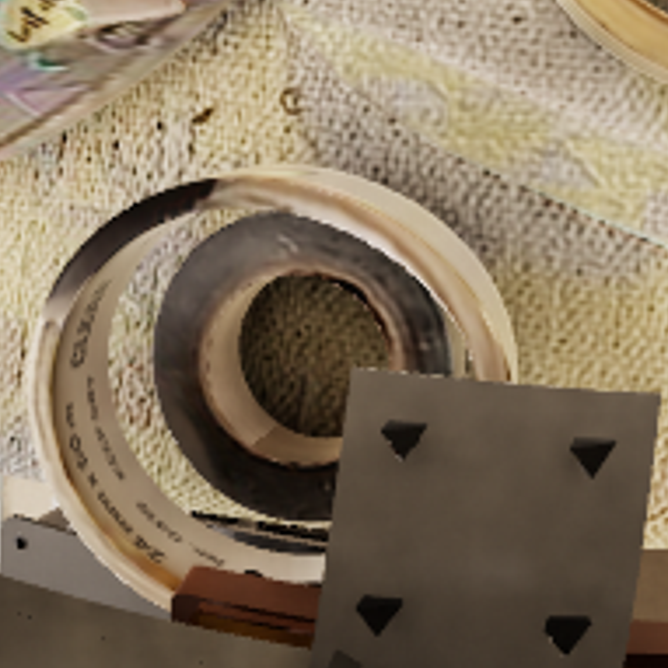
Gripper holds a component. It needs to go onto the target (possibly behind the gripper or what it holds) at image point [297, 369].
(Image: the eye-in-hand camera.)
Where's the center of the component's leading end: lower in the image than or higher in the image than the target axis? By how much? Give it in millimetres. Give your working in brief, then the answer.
Leading end at x=290, y=379, target at x=297, y=369
Gap along the axis ≈ 8.2 mm
Pushed straight on, it lands at x=299, y=373
Its miss has a component of 3.7 px down in the image
Scale that way ≈ 4.46 px/mm
Offset = 3.7 / 4.46 = 0.8 mm
So: lower, 0.8 mm
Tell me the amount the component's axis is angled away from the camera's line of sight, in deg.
21 deg
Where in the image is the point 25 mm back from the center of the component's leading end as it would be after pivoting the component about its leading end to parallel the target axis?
x=258, y=401
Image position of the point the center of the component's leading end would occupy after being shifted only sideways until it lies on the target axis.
x=288, y=375
